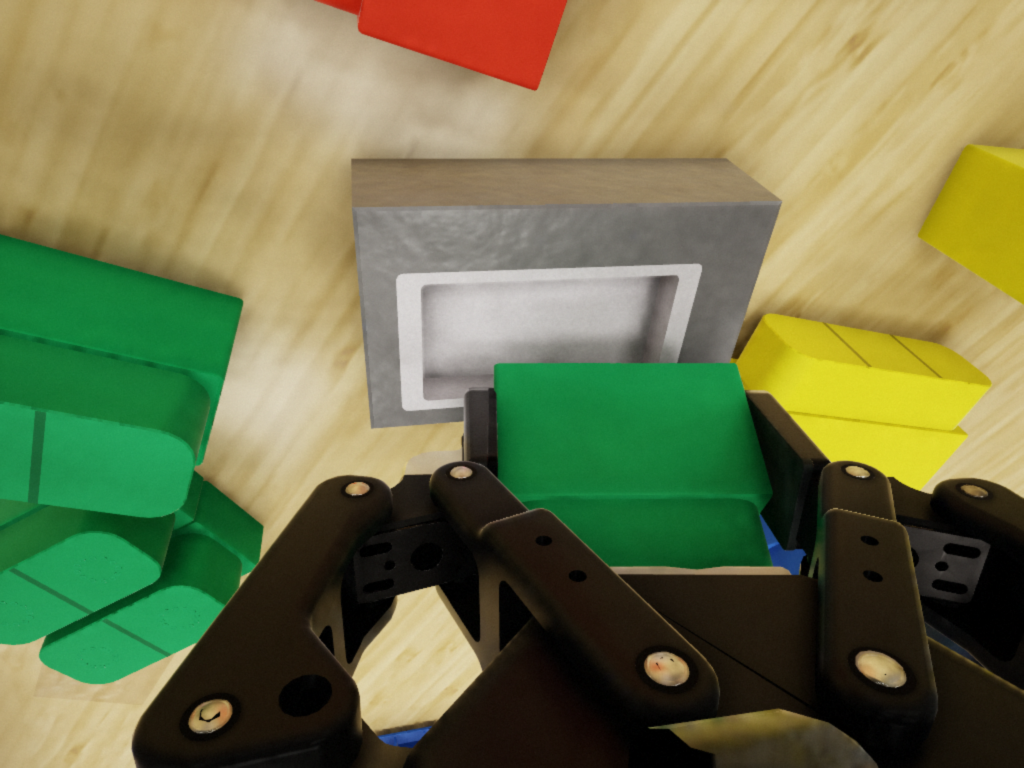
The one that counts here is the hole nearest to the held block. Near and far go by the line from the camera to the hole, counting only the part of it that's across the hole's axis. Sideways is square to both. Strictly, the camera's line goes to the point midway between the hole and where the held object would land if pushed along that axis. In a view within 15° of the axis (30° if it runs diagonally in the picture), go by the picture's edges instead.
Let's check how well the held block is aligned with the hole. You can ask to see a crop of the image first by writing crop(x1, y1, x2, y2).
crop(290, 188, 870, 768)
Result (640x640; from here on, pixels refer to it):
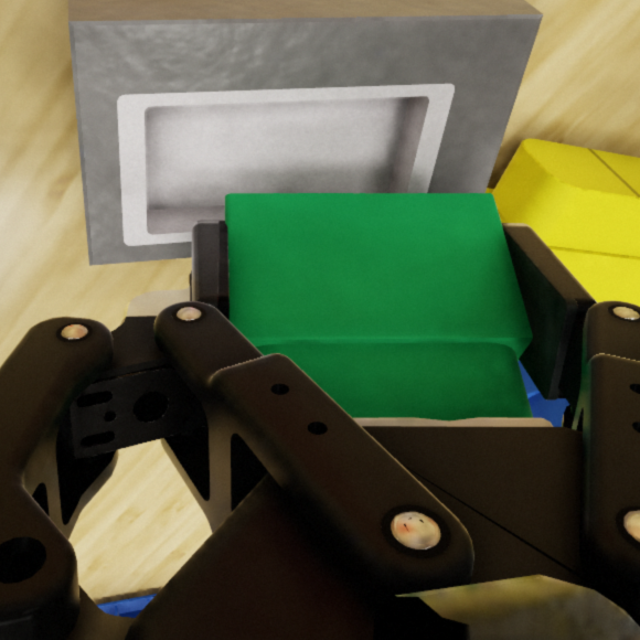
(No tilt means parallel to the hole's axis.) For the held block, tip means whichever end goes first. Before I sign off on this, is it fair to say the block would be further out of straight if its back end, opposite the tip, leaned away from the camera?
Yes
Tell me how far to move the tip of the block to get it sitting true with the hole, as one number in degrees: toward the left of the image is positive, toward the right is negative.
15°
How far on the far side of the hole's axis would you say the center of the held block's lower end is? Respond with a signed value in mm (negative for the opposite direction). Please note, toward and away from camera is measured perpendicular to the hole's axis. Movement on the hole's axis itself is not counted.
+19
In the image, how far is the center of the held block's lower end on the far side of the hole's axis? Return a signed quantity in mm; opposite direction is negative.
+19
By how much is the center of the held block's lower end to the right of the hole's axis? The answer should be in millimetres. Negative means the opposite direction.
+8
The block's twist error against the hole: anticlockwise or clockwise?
The twist error is anticlockwise.
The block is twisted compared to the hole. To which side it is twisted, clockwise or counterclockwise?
Counterclockwise
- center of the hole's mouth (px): (285, 167)
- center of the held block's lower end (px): (350, 232)
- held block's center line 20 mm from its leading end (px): (360, 302)
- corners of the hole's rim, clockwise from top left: (144, 106), (430, 95), (400, 216), (147, 235)
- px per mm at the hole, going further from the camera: 3.3
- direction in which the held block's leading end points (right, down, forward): [-0.02, -0.80, 0.60]
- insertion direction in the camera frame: [-0.19, -0.60, 0.77]
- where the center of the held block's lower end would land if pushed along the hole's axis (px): (337, 205)
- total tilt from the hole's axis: 18 degrees
